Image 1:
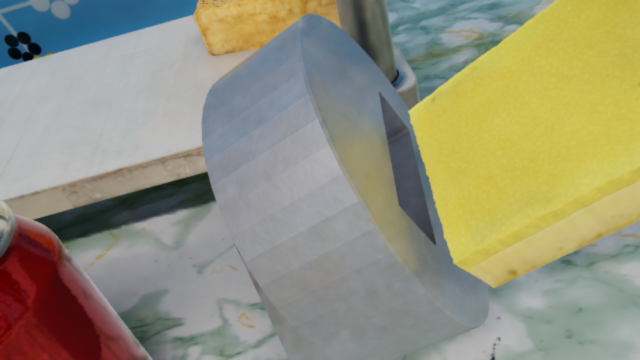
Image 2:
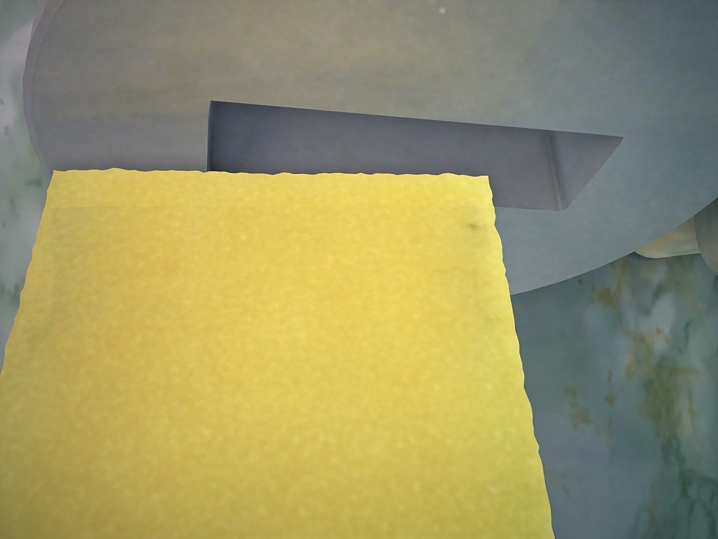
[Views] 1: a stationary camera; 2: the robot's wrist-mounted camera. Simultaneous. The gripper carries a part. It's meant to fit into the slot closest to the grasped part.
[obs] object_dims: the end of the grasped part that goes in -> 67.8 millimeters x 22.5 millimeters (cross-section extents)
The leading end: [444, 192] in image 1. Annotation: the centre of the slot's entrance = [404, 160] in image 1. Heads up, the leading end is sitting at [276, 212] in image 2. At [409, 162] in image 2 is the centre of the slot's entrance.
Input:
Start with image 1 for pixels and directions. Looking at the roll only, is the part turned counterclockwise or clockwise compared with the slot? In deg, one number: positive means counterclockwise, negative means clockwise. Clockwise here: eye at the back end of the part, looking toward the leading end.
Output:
+7.1

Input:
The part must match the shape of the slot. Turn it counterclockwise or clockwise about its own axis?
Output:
clockwise
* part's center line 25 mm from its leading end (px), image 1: [511, 151]
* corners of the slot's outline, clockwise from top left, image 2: [209, 99], [625, 136], [566, 211], [204, 186]
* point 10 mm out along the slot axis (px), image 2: [413, 211]
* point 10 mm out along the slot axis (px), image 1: [428, 147]
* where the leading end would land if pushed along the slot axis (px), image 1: [416, 206]
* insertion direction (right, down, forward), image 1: [-0.80, 0.47, 0.38]
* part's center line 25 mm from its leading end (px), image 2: [273, 345]

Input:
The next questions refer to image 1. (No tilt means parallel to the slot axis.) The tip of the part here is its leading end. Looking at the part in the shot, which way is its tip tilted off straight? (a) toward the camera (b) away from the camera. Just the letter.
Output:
b
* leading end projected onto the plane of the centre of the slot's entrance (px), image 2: [276, 159]

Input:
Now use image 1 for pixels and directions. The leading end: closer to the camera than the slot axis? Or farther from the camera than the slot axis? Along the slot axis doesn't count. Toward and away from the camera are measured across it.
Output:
closer

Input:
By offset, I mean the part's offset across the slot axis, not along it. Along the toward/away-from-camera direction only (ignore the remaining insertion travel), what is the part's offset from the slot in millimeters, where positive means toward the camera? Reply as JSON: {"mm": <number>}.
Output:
{"mm": 16.3}
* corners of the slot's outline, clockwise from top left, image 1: [378, 89], [408, 129], [437, 248], [398, 205]

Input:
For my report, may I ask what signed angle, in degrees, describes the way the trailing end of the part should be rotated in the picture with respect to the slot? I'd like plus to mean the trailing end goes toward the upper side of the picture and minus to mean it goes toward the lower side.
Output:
-4.1°

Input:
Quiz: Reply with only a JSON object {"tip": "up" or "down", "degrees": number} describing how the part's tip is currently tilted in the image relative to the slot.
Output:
{"tip": "down", "degrees": 4.1}

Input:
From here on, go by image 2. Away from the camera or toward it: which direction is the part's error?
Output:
Toward the camera.
